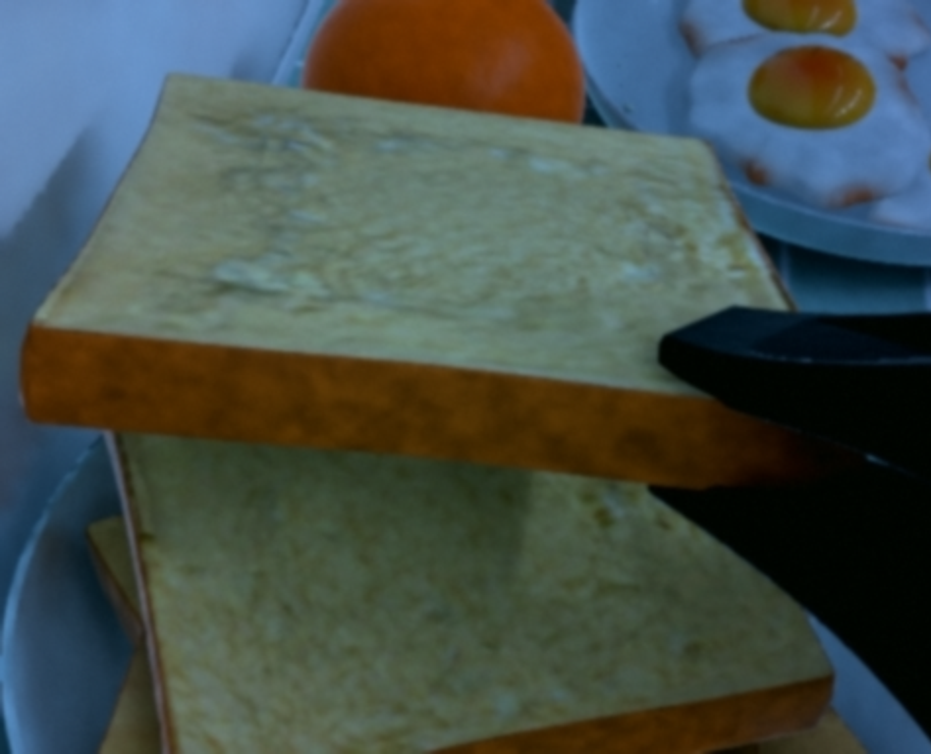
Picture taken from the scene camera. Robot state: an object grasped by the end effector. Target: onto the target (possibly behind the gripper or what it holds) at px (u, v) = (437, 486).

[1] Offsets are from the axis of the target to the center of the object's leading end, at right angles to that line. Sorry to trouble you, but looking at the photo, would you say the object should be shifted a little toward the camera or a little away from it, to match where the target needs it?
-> toward
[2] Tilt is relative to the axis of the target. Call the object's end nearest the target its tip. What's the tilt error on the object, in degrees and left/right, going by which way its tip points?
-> 4° left
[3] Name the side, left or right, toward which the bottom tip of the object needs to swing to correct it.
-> right
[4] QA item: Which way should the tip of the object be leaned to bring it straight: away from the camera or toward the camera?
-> The tip should be leaned 14° away from the camera.
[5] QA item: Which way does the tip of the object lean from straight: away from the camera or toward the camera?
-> The tip leans 14° toward the camera.
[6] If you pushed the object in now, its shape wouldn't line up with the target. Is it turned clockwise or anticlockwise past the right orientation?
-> It's turned clockwise past it.
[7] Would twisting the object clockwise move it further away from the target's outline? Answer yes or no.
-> Yes
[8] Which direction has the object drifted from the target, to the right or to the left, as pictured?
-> It has drifted to the left.
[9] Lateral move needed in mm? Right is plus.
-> 2 mm
